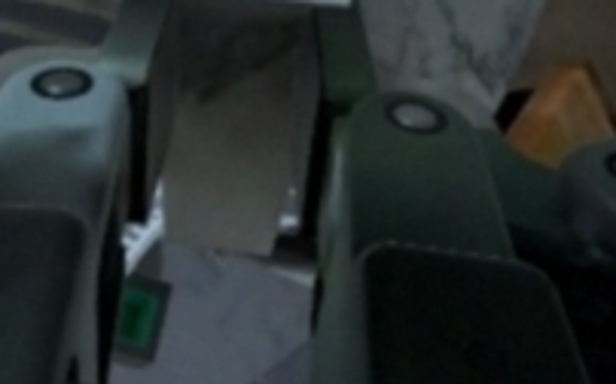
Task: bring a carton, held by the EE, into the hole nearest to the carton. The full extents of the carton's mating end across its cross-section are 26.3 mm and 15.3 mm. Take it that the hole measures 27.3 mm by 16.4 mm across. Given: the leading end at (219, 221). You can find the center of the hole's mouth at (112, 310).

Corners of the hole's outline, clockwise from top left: (84, 278), (151, 300), (140, 342), (71, 321)
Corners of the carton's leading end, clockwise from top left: (172, 186), (274, 199), (269, 257), (162, 243)
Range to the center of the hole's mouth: 28.0 cm
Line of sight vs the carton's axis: 22 deg
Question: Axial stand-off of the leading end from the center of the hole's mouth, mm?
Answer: Hard to tell from this far: about 85 to 114 mm. A closer look would settle it.
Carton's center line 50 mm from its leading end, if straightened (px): (317, 142)
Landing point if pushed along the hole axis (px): (111, 309)
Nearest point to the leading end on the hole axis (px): (221, 222)
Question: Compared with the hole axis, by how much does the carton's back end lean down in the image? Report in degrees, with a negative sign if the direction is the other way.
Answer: -3
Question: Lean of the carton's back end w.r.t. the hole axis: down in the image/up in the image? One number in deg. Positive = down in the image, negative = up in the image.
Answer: -3
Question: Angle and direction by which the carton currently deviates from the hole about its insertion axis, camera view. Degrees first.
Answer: 5° counterclockwise
